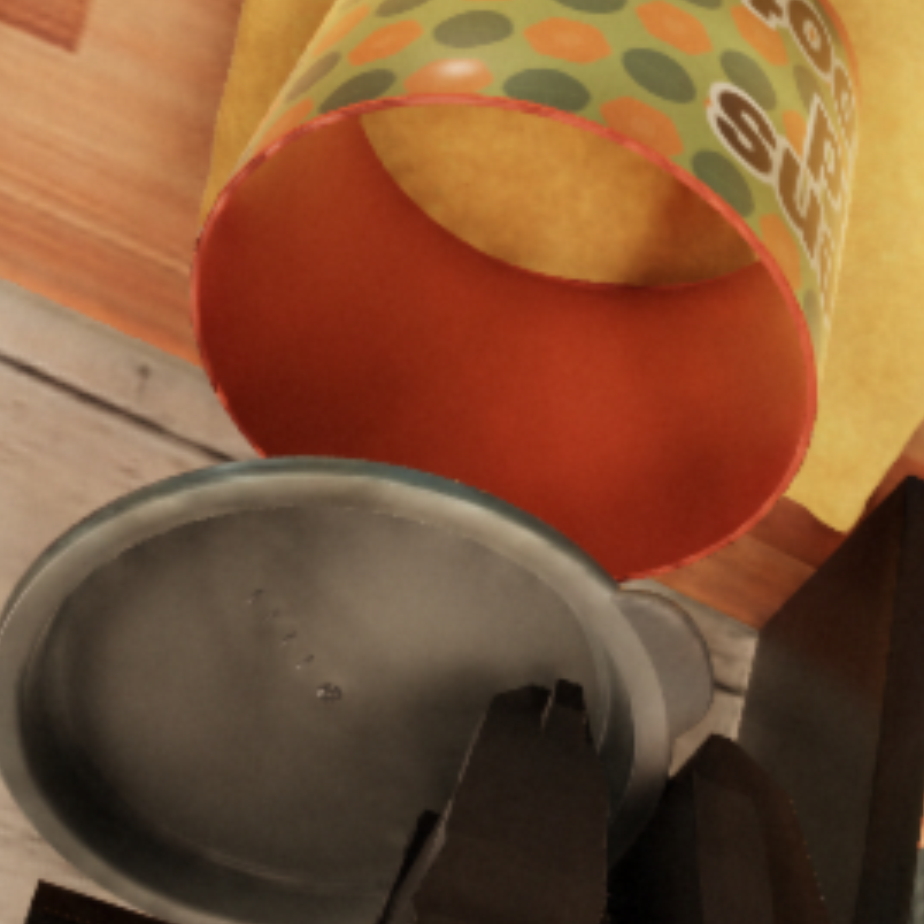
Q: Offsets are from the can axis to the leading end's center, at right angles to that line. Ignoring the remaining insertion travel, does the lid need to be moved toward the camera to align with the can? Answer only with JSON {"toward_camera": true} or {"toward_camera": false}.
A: {"toward_camera": true}
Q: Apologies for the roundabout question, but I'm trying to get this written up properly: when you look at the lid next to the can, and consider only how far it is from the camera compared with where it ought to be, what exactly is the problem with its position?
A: It's too far from the camera
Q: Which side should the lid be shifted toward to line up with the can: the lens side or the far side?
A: the lens side
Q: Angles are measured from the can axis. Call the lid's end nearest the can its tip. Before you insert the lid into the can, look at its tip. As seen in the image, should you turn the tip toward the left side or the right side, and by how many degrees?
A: The right side, 11 degrees
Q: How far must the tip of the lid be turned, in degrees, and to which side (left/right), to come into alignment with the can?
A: 11 degrees, right
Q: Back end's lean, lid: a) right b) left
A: a
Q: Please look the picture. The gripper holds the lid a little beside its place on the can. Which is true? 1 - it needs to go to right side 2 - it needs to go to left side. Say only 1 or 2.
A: 1
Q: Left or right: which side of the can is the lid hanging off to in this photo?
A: left
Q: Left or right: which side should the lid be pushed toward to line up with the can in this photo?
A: right
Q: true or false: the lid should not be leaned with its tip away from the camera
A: true
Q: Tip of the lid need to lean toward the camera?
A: Yes
